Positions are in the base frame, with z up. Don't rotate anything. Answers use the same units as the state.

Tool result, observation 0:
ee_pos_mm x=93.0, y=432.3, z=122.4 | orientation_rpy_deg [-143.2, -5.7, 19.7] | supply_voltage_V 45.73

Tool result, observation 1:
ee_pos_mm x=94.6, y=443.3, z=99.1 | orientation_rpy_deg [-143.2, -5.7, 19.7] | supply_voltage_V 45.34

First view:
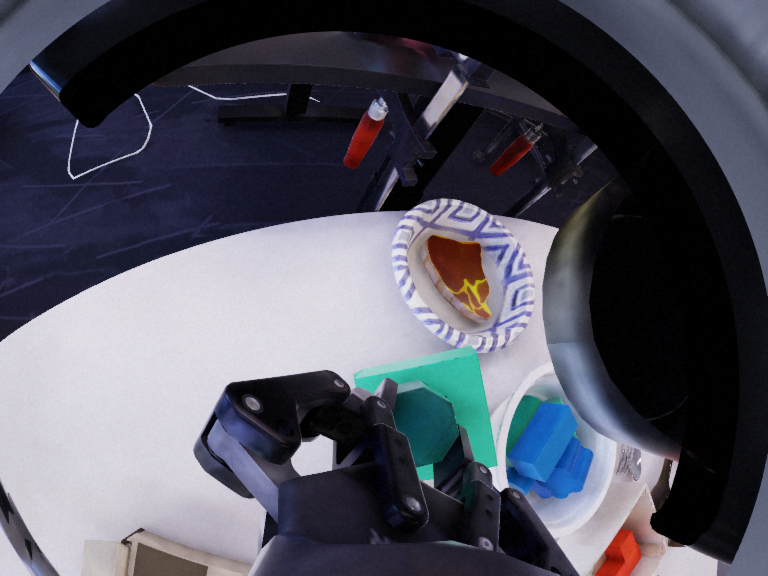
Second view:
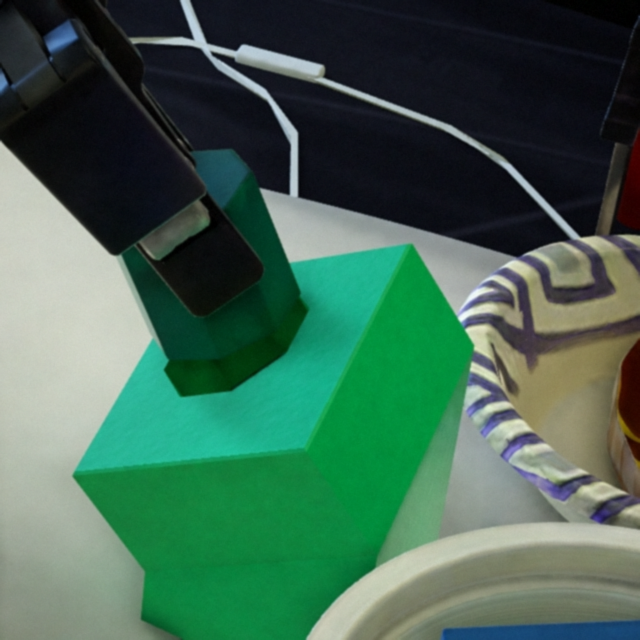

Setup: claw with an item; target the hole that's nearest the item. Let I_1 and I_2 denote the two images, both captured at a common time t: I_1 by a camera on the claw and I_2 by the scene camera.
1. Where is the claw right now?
x=94.6, y=443.3, z=99.1
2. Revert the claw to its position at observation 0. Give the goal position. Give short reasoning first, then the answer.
Now at x=94.6, y=443.3, z=99.1
Move by x=-1.6, y=-11.0, z=23.3
x: 94.6 - 1.6 = 93.0
y: 443.3 - 11.0 = 432.3
z: 99.1 + 23.3 = 122.4
Answer: x=93.0, y=432.3, z=122.4
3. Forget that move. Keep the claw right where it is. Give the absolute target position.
x=94.6, y=443.3, z=99.1
